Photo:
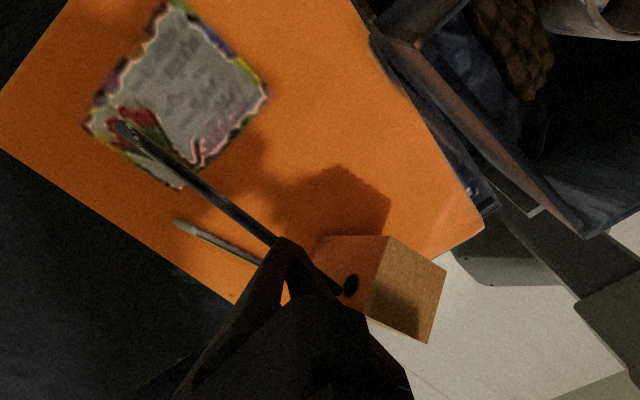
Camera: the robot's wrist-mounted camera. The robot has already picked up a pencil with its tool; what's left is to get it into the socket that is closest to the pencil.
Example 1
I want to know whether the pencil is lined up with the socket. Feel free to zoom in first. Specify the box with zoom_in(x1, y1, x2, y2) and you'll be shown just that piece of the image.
zoom_in(290, 260, 390, 360)
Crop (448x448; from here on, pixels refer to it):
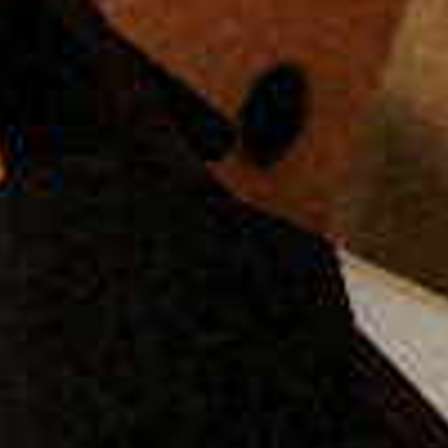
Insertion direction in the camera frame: [0.79, 0.49, 0.37]
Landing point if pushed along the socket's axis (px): (258, 163)
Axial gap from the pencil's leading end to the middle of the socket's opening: 4.8 mm

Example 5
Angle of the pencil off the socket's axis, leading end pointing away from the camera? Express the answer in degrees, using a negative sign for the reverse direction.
-11

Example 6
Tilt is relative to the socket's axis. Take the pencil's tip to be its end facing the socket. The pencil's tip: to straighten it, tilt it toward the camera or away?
Away, by 11°.

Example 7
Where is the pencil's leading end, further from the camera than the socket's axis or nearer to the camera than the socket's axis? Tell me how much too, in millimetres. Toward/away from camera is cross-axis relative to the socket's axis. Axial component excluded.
Nearer, 1.6 mm

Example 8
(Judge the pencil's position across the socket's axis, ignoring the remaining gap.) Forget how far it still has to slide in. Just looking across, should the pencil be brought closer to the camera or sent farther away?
farther away
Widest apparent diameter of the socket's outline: 103 px
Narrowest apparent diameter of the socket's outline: 57 px
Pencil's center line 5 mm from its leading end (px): (194, 123)

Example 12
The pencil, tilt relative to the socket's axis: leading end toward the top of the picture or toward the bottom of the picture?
Down

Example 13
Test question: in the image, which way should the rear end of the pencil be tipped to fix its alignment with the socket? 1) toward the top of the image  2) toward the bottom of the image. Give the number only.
2
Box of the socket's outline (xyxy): [239, 67, 306, 162]
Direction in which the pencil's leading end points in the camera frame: [0.77, 0.62, 0.15]
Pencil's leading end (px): (227, 148)
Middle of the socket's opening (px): (272, 114)
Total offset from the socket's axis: 6.1 mm
